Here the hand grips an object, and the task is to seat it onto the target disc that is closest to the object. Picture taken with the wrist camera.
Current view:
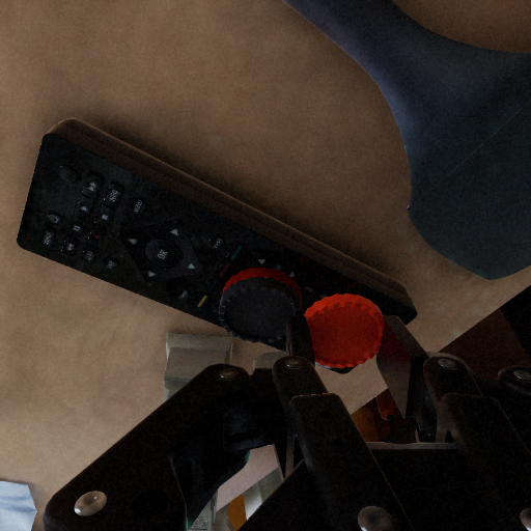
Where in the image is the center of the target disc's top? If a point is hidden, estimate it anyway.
x=259, y=317
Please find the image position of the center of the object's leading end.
x=341, y=326
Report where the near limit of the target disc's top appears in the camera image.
x=255, y=286
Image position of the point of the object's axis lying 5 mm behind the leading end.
x=342, y=335
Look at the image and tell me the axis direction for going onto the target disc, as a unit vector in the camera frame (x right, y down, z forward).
[0.02, -0.65, 0.76]
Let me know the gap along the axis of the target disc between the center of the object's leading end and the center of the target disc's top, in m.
0.0036 m
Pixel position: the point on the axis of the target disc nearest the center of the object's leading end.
x=259, y=324
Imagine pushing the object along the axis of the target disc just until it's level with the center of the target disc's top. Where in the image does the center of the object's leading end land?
x=339, y=319
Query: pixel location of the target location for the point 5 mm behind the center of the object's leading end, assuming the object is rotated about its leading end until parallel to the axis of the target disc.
x=342, y=336
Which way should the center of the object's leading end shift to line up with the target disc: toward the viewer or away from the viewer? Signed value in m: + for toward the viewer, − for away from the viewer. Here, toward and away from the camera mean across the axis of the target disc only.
0.0040
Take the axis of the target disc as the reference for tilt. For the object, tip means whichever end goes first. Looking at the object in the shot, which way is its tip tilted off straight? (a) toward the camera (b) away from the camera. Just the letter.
b
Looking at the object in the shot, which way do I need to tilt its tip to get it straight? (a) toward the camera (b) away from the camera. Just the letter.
a
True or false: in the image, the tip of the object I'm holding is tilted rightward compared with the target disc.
False
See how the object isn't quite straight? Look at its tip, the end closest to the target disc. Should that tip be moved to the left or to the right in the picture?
Right
